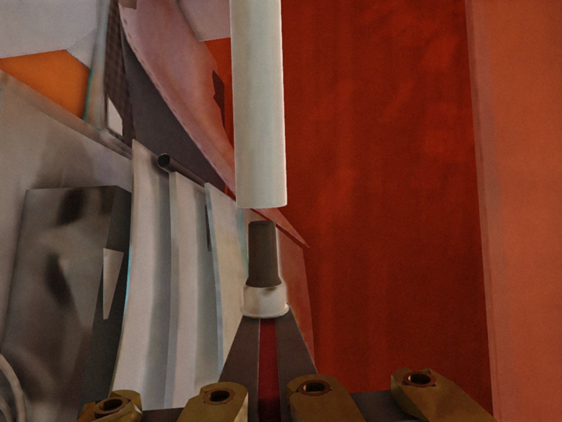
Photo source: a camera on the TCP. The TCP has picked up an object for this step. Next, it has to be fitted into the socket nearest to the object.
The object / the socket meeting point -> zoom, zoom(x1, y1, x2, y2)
zoom(150, 170, 310, 330)
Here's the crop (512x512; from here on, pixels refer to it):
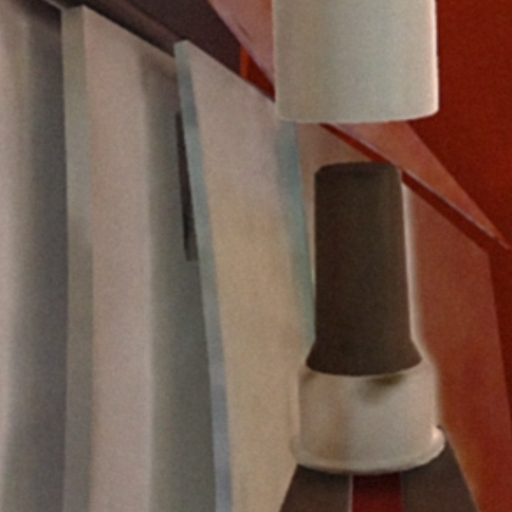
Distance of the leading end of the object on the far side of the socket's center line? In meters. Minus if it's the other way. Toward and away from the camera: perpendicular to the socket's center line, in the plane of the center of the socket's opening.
0.0018
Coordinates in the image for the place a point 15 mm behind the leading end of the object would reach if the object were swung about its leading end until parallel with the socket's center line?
(363, 322)
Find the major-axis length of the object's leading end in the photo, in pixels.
88
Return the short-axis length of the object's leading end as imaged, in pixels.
12
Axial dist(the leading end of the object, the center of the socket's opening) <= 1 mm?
No
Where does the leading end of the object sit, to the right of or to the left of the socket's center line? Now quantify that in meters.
0.0002 m left
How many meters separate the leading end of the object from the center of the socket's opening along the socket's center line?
0.0053 m
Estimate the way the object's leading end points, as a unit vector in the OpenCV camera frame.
[-0.03, -0.99, -0.12]
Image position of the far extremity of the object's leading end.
(357, 160)
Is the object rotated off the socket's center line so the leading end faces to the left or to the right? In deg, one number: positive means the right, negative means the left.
0.4
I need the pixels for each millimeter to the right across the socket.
10.8
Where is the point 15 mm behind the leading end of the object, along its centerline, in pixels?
(362, 322)
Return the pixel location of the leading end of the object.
(357, 166)
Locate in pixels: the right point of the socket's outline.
(428, 110)
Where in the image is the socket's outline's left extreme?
(286, 115)
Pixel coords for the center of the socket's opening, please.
(357, 113)
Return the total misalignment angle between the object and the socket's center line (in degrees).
0.4
